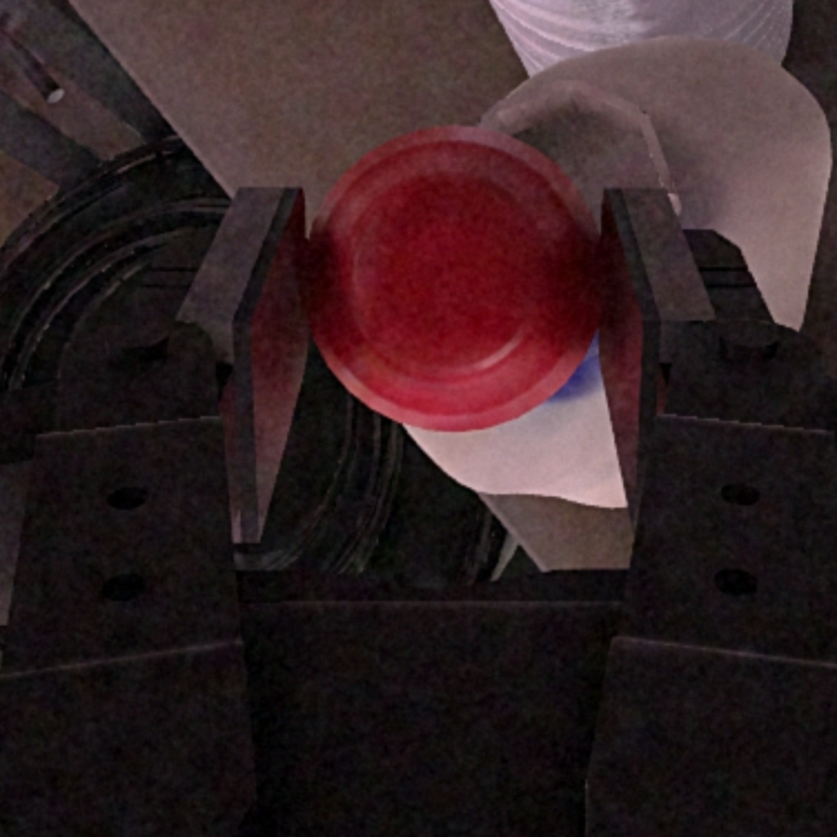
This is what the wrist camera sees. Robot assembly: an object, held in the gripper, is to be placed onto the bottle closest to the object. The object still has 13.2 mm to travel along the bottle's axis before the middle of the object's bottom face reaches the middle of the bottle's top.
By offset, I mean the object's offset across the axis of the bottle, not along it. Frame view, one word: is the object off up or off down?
down
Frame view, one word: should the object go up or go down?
up
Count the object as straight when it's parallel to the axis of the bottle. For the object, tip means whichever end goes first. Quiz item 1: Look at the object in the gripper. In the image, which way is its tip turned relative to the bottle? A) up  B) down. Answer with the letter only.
A
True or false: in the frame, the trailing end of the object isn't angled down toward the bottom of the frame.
False
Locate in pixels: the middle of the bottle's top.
[560, 183]
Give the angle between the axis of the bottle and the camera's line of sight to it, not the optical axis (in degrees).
15
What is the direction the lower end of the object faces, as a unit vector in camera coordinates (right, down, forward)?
[-0.01, 0.14, 0.99]
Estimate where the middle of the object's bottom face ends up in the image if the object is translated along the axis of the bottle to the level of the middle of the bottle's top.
[476, 292]
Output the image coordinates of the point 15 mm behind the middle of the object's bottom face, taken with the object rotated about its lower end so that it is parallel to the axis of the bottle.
[426, 254]
